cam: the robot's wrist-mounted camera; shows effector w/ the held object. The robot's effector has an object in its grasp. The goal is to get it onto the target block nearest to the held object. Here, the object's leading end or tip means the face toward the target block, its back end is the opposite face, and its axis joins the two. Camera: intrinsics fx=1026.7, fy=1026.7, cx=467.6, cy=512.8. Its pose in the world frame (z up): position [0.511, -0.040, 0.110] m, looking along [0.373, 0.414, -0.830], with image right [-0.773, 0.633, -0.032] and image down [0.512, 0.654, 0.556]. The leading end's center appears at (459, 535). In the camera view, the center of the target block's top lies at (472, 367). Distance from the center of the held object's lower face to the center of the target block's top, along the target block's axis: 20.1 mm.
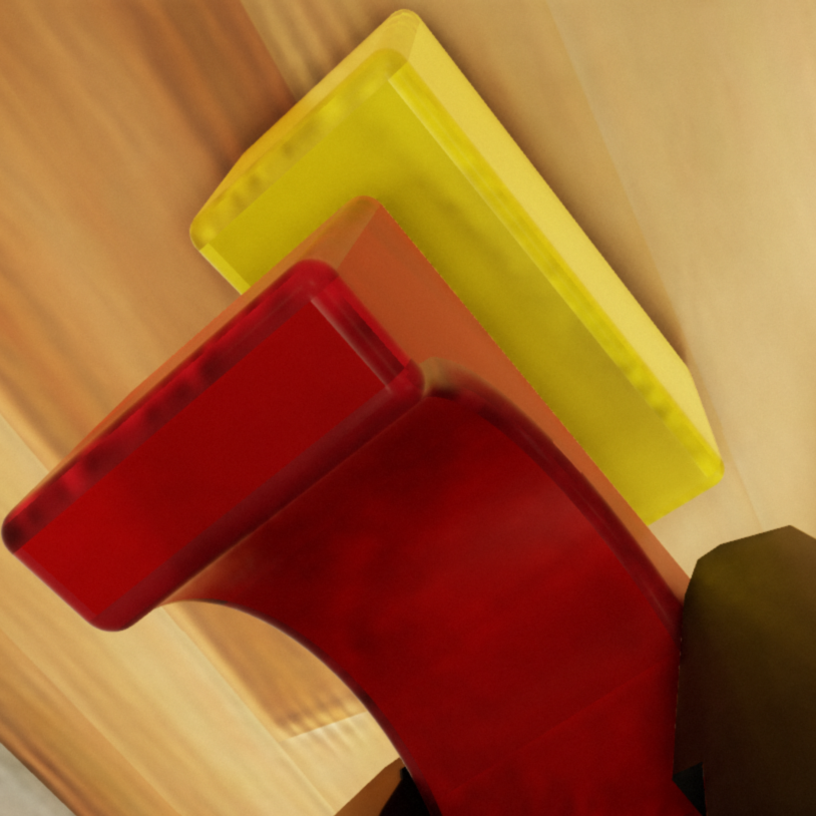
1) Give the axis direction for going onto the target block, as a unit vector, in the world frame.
[0.00, 0.00, -1.00]
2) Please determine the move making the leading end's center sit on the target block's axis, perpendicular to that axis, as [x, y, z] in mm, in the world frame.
[-5.5, -5.8, 0.0]
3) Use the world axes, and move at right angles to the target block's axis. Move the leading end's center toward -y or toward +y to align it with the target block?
-y
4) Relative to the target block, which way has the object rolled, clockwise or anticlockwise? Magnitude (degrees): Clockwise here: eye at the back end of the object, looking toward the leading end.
0°
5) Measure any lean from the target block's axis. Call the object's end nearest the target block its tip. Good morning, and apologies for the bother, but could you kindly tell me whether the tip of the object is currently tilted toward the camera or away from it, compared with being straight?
Away
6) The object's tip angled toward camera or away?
away
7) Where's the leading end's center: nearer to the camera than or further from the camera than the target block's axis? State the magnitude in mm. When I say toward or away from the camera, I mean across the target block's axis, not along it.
further, 8.0 mm
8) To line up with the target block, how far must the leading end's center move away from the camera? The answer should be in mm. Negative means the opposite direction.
-8.0
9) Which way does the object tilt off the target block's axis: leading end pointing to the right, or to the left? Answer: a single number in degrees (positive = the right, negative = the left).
1
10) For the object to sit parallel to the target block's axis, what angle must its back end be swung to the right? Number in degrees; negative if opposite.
1
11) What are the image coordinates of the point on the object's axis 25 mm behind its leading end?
(444, 685)
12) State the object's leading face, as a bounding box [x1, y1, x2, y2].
[127, 182, 761, 802]
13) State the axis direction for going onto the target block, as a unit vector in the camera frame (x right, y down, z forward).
[0.03, -0.56, 0.83]
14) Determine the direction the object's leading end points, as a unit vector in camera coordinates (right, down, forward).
[0.04, -0.42, 0.90]
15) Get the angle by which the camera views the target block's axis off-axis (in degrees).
26°
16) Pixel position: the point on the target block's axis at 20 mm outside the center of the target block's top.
(466, 463)
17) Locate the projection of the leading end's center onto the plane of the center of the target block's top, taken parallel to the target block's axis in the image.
(466, 432)
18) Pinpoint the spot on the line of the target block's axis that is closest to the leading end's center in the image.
(466, 464)
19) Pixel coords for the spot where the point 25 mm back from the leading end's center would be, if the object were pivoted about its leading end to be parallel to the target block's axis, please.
(447, 724)
